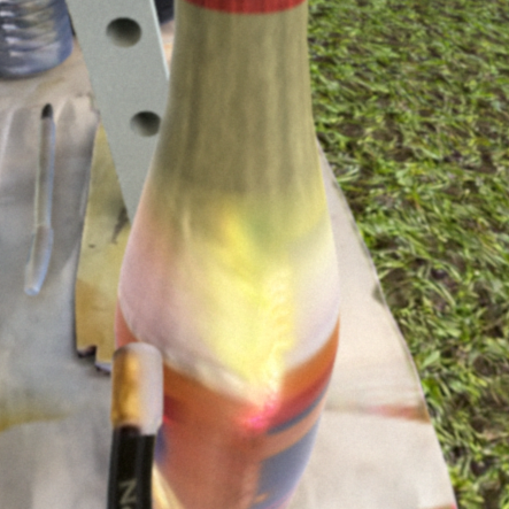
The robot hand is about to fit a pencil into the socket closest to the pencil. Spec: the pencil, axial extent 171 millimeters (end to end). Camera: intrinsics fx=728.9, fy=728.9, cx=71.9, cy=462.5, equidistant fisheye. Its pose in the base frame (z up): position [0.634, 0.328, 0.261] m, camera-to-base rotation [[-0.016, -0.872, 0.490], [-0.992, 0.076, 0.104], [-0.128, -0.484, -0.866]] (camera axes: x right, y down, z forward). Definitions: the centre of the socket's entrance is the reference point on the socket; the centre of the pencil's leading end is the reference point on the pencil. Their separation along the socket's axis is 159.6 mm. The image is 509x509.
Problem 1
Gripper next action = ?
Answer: It's lined up and straight, so push it straight in.
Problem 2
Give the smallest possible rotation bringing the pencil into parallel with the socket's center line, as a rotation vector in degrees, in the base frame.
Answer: [0, -1, 0]
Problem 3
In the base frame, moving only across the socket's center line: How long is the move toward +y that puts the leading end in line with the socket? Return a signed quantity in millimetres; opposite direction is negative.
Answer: -0.2
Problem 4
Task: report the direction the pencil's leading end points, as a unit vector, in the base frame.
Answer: [1.00, -0.04, -0.02]
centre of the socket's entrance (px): (123, 32)
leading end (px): (136, 356)
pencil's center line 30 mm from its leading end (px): (139, 468)
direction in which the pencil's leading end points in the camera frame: [0.03, -0.87, 0.50]
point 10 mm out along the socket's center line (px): (124, 44)
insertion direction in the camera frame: [0.03, -0.87, 0.48]
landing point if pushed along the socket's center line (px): (123, 33)
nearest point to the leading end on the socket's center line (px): (137, 355)
